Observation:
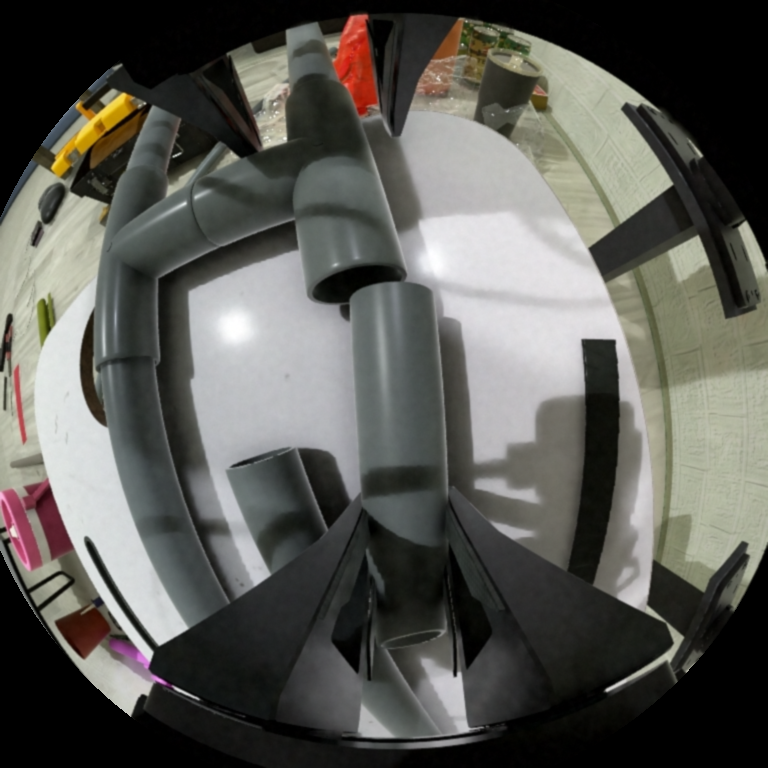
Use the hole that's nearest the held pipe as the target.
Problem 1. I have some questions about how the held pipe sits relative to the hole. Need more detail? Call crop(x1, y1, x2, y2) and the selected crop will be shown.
crop(160, 210, 600, 650)
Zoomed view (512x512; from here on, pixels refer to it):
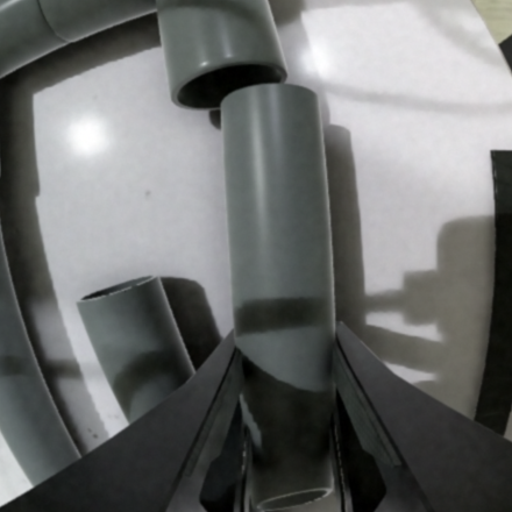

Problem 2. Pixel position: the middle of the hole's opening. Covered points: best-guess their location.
(229, 88)

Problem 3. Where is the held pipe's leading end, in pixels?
(269, 102)

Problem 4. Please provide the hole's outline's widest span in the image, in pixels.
104 px

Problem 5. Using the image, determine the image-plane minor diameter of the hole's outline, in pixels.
37 px

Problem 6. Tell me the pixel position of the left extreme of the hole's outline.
(179, 101)

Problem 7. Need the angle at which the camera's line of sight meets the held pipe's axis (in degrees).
69.2 degrees

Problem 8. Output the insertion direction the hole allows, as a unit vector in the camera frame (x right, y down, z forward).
[-0.22, -0.98, 0.02]

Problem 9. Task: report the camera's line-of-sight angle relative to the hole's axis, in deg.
68.6 degrees

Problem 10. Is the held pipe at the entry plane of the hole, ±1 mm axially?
No

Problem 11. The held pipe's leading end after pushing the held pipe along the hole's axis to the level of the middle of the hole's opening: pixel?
(265, 83)

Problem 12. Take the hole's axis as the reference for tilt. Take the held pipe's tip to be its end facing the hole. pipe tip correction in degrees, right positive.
-8.8

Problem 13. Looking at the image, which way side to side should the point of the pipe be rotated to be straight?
Left

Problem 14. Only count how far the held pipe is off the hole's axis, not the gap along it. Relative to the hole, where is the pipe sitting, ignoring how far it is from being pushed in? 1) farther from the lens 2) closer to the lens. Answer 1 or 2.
1

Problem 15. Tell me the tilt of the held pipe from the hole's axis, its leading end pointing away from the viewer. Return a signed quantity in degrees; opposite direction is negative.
3.2

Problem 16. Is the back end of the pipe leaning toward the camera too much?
Yes
